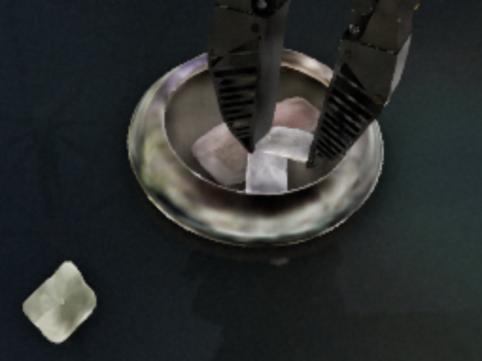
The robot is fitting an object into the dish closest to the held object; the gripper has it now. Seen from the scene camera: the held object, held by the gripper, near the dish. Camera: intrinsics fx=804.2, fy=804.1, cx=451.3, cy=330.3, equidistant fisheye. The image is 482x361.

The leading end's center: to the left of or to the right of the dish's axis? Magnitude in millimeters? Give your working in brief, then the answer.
Leading end at x=289, y=146, dish at x=259, y=116
Gap along the axis ≈ 10.9 mm
Pushed straight in, it lands at x=286, y=162
Its miss has a component of 33.5 px right
Scale that way ≈ 2.21 px/mm
Offset = 33.5 / 2.21 = 15.2 mm
Answer: 15.2 mm right
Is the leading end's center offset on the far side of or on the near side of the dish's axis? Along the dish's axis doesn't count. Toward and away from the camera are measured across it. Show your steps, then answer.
Leading end at x=289, y=146, dish at x=259, y=116
Gap along the axis ≈ 10.9 mm
Pushed straight in, it lands at x=286, y=162
Its miss has a component of 41.5 px to the near side
Scale that way ≈ 1.66 px/mm
Offset = 41.5 / 1.66 = 25.0 mm
Answer: near side
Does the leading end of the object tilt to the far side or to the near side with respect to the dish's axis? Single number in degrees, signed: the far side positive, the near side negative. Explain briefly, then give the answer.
Leading end at x=289, y=146
10 mm back along its center line: x=294, y=124
If it were straight, that would be at x=292, y=130
The difference has a component of 7.6 px to the far side
At about 1.73 px/mm, that's 7.6 / 1.73 = 4.4 mm
Its upper end leans asin(4.4 / 10) = 26° that way, so its leading end points to the near side
Answer: -26
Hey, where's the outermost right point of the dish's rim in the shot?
x=355, y=130
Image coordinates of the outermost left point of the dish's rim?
x=164, y=103
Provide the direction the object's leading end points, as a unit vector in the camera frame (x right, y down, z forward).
[-0.29, 0.80, 0.53]
